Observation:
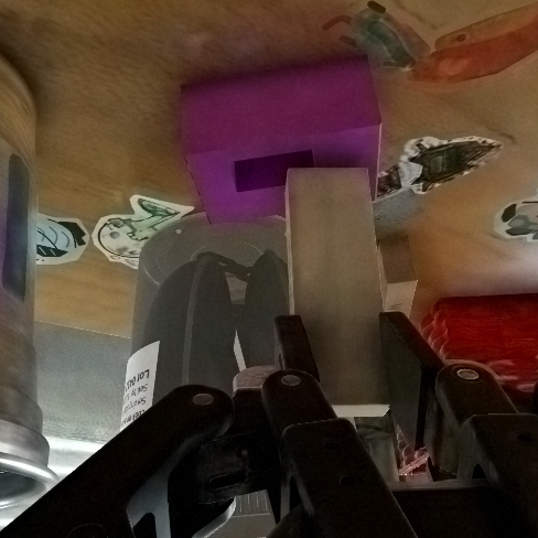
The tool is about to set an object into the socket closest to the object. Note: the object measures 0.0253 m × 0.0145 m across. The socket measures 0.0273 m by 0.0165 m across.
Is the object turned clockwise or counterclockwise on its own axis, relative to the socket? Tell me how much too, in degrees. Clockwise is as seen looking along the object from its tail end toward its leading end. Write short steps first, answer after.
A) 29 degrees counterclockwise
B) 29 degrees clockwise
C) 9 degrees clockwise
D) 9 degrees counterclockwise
Across its leading end, its midline runs from (285, 180) to (363, 180)
Matched to the socket, that would run from (286, 184) to (364, 176)
So it's rolled about 9° clockwise
=> C

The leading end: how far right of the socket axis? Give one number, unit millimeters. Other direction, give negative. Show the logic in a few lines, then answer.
Leading end at (324, 180), socket at (273, 171)
Gap along the axis ≈ 4.6 mm
Pushed straight in, it lands at (323, 169)
Its miss has a component of 49.1 px right
Scale that way ≈ 3.07 px/mm
Offset = 49.1 / 3.07 = 16.0 mm
=> 16.0

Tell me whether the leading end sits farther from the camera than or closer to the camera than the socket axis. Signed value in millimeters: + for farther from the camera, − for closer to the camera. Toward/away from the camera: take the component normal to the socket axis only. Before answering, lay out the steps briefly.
Leading end at (324, 180), socket at (273, 171)
Gap along the axis ≈ 4.6 mm
Pushed straight in, it lands at (323, 169)
Its miss has a component of 5.0 px farther from the camera
Scale that way ≈ 1.88 px/mm
Offset = 5.0 / 1.88 = 2.7 mm
=> 2.7

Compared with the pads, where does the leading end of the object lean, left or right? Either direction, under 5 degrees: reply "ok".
ok

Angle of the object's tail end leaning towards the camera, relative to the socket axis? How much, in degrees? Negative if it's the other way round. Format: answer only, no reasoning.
-1

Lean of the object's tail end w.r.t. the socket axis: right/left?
Left

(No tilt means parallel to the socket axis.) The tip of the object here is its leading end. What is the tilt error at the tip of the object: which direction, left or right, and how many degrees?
Right, 4°

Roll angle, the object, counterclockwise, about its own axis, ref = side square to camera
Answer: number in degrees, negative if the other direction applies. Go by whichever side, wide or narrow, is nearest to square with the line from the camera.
-10

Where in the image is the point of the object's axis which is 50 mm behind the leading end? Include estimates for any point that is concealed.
(336, 323)

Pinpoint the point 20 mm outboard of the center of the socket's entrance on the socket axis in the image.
(279, 223)

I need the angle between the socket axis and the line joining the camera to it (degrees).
53 degrees

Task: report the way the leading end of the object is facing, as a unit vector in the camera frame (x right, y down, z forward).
[-0.01, -0.91, 0.41]

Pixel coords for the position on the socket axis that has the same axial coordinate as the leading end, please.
(275, 183)

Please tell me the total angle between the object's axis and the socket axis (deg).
4 degrees
